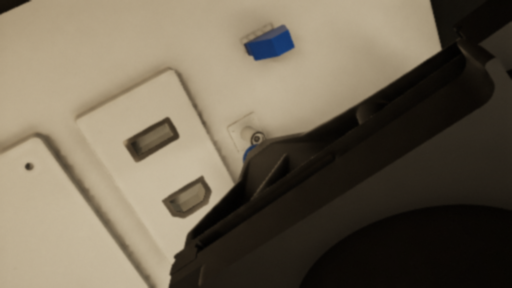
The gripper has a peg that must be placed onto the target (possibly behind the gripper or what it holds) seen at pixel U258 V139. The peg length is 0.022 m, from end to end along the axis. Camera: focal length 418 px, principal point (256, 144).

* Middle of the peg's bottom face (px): (257, 158)
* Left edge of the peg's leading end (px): (242, 159)
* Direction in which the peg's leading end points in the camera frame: [-0.31, -0.23, 0.92]
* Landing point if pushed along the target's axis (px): (246, 151)
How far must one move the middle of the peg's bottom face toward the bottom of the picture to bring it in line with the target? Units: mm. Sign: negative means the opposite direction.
-5.2
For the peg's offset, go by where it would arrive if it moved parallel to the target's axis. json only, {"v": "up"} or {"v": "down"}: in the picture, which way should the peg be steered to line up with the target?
{"v": "up"}
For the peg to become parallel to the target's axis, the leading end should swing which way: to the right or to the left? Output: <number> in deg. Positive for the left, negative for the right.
5
